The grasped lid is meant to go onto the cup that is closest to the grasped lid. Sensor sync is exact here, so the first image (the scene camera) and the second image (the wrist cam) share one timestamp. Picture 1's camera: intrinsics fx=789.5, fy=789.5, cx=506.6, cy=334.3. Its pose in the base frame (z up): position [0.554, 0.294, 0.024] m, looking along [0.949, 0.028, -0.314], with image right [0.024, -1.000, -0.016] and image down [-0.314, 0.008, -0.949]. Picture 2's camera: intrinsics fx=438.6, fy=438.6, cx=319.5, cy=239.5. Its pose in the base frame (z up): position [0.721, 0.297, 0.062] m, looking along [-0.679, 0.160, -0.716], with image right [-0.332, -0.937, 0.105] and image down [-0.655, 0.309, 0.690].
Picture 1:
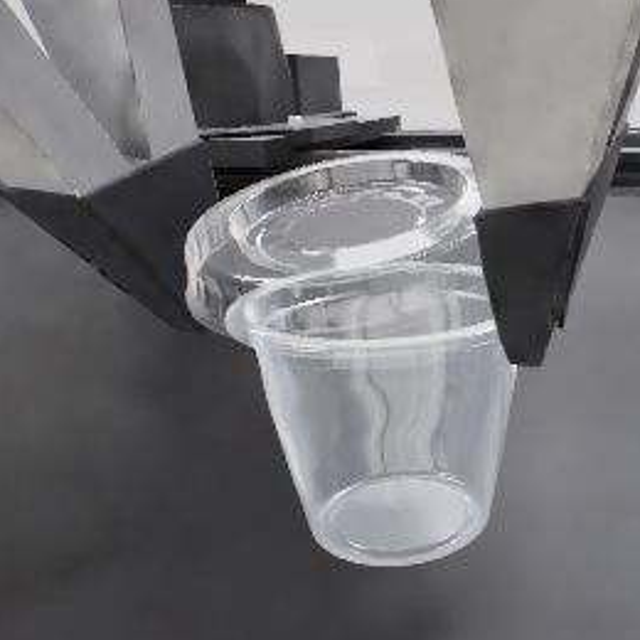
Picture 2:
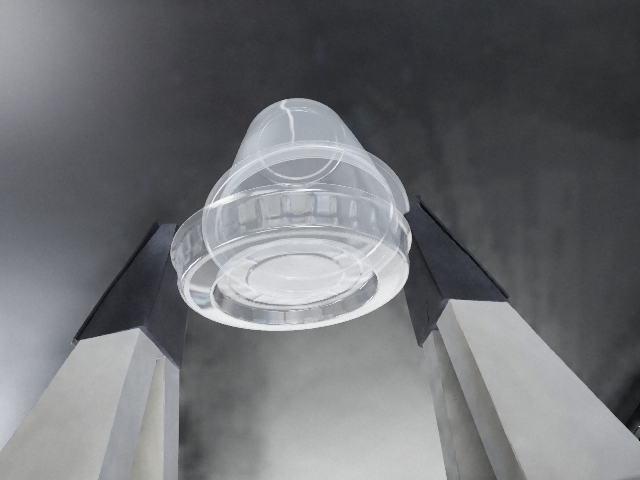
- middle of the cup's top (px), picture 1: (387, 295)
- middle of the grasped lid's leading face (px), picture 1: (361, 253)
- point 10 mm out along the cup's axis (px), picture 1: (382, 225)
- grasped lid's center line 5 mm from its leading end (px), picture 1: (354, 220)
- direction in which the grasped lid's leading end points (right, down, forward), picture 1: [0.11, 0.85, 0.52]
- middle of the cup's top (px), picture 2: (308, 234)
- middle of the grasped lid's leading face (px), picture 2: (293, 257)
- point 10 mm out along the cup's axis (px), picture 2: (312, 270)
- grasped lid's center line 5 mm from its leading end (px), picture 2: (295, 280)
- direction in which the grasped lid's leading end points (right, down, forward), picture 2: [-0.10, -0.84, 0.53]
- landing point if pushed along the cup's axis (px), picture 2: (292, 237)
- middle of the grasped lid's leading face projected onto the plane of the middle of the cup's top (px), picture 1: (364, 294)
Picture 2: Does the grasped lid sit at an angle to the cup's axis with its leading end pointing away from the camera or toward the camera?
toward
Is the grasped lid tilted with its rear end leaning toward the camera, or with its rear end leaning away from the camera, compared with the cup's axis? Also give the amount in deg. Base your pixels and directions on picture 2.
14 deg away
